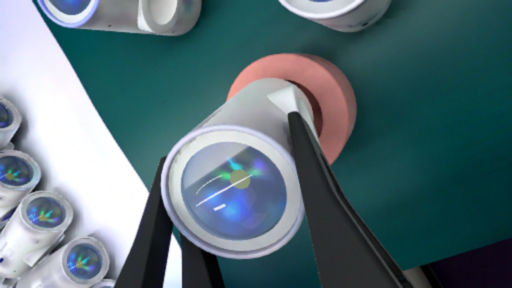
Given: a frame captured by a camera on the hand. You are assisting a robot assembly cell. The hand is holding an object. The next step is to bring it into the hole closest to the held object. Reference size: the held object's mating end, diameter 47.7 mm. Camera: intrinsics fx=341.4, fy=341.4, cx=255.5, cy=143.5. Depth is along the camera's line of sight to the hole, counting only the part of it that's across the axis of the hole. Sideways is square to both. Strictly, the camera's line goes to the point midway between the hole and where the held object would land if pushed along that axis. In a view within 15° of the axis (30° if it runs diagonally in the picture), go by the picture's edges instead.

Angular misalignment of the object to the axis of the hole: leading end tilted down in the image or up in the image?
up

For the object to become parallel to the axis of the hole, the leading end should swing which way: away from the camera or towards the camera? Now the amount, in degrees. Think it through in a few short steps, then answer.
Leading end at (271, 119)
50 mm back along its center line: (256, 148)
If it were straight, that would be at (235, 138)
The difference has a component of 12.5 px towards the camera
At about 2.0 px/mm, that's 12.5 / 2.0 = 6.2 mm
Its rear end leans asin(6.2 / 50) = 7° that way, so its leading end points away from the camera
Answer: 7° towards

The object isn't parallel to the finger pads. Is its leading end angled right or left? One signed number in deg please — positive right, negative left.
-1

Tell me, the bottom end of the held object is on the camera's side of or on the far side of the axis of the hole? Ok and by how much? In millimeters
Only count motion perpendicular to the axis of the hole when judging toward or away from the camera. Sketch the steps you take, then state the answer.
Leading end at (271, 119), hole at (282, 120)
Gap along the axis ≈ 10.2 mm
Pushed straight in, it lands at (277, 116)
Its miss has a component of 2.6 px away from the camera
Scale that way ≈ 1.56 px/mm
Offset = 2.6 / 1.56 = 1.7 mm
Answer: 1.7 mm to the far side
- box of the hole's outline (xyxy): [245, 79, 322, 158]
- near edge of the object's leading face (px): (307, 97)
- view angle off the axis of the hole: 20°
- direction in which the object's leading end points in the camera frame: [0.18, -0.33, 0.93]
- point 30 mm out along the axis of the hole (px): (265, 130)
